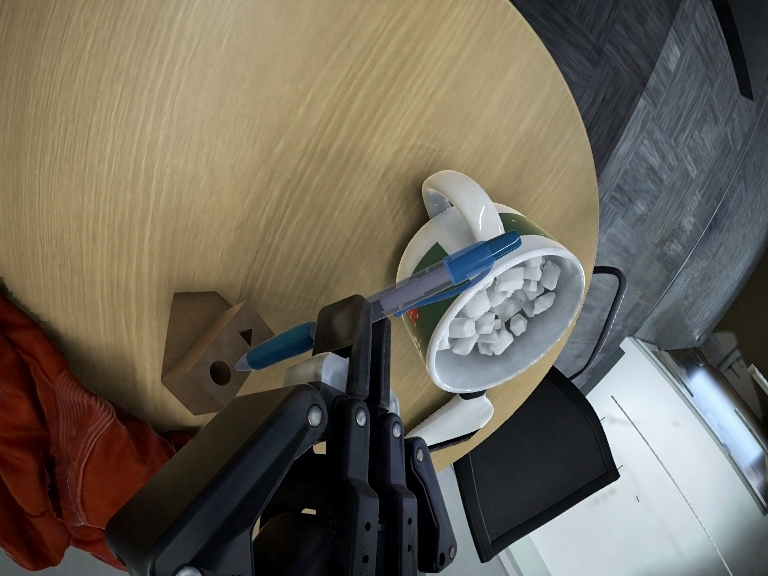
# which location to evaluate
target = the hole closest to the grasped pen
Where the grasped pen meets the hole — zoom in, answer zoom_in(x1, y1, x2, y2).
zoom_in(200, 340, 300, 440)
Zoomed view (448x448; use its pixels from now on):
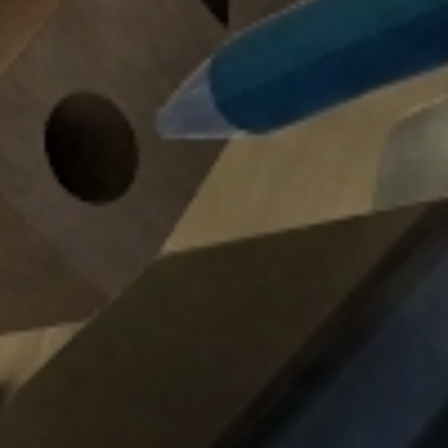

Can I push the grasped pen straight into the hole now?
No. Tilt the grasped pen's tail end 4° toward the bottom of the picture and 4° nearer to the camera, pivoting on its leading end. Move the grasped pen 4.4 mm nearer to the camera. Then push it straight in.

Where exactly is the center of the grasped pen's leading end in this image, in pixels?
[158, 127]

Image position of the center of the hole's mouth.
[92, 147]

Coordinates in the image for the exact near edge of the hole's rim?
[48, 161]

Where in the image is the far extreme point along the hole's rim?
[134, 134]

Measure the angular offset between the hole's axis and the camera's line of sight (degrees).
36°

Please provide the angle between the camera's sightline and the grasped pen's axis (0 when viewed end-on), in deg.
43°

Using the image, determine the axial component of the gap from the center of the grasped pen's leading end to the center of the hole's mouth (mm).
7.2 mm

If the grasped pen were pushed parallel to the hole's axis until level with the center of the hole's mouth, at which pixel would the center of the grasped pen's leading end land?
[121, 139]
